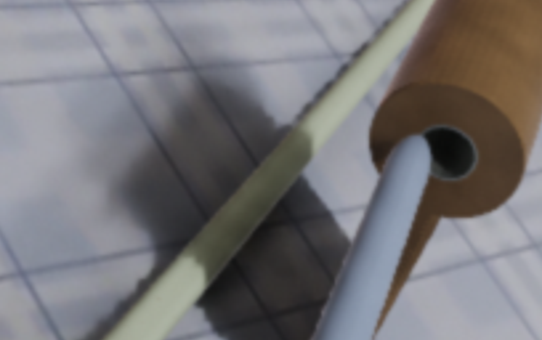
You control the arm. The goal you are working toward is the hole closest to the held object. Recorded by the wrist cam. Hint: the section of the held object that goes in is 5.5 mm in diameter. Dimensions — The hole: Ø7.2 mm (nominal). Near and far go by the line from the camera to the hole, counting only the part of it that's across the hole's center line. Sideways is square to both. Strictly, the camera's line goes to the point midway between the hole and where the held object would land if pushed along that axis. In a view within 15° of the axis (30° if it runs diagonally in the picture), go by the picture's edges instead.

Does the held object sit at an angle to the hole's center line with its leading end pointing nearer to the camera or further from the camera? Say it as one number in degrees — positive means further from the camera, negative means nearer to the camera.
0

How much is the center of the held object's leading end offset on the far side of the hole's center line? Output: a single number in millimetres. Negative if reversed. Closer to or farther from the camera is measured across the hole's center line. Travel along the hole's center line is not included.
-1.7

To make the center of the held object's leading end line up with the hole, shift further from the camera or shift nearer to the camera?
Further

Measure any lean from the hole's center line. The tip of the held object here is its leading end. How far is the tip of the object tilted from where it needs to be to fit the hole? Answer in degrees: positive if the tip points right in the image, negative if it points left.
-2°

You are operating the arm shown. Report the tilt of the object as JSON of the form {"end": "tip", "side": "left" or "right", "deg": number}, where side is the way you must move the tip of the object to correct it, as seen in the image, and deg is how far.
{"end": "tip", "side": "right", "deg": 2}
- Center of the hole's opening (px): (445, 153)
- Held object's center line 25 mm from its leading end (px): (369, 266)
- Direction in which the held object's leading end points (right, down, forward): [0.16, -0.60, 0.78]
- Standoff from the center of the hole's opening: 2.0 mm
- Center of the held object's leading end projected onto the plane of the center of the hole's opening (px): (422, 130)
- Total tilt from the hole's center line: 2 degrees
